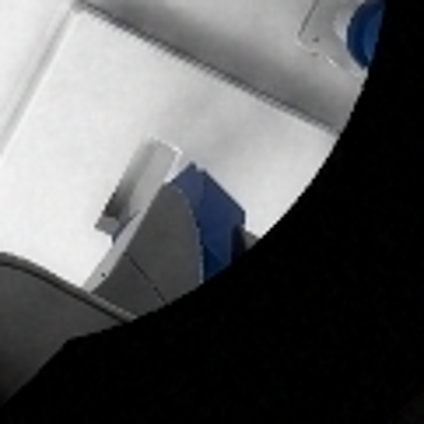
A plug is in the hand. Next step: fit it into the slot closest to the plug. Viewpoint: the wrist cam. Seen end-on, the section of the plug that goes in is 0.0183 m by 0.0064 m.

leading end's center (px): [164, 211]
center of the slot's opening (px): [137, 190]
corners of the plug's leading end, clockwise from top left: [110, 235], [192, 161], [218, 187], [137, 260]
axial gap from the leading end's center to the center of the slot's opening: 14.5 mm
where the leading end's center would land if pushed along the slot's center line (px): [142, 179]
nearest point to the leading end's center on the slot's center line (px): [159, 222]
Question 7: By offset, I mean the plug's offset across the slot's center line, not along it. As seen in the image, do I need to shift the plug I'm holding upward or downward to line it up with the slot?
downward
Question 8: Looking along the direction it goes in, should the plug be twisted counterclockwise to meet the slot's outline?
Yes.
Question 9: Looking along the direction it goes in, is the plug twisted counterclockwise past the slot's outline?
No.
